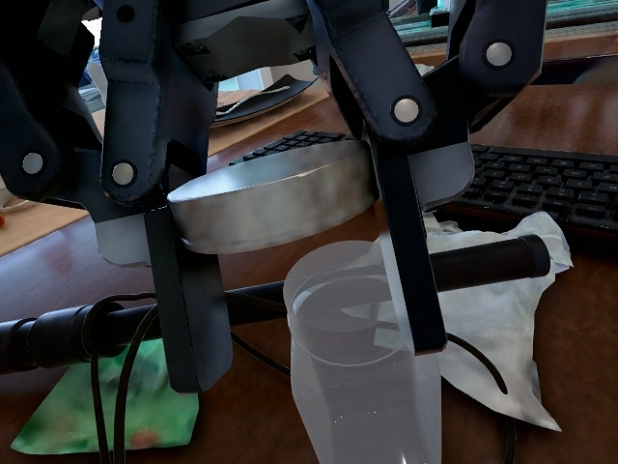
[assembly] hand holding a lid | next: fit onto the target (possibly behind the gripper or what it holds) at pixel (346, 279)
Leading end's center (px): [282, 210]
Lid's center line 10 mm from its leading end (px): [270, 167]
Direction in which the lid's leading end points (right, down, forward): [0.23, 0.92, 0.32]
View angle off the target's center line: 47 degrees
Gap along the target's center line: 28.3 mm
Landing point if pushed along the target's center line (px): [305, 299]
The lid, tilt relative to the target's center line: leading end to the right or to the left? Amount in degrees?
Right, 2 degrees
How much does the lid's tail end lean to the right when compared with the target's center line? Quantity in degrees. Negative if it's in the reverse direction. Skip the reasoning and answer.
-2
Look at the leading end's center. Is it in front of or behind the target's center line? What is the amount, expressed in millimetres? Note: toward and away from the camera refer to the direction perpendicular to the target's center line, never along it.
In front, 4.4 mm
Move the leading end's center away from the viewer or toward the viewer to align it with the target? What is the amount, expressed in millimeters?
Away, 4.4 mm
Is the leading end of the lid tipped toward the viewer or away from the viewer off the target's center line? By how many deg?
Toward, 15 degrees
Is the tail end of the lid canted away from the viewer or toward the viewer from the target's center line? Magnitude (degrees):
Away, 15 degrees
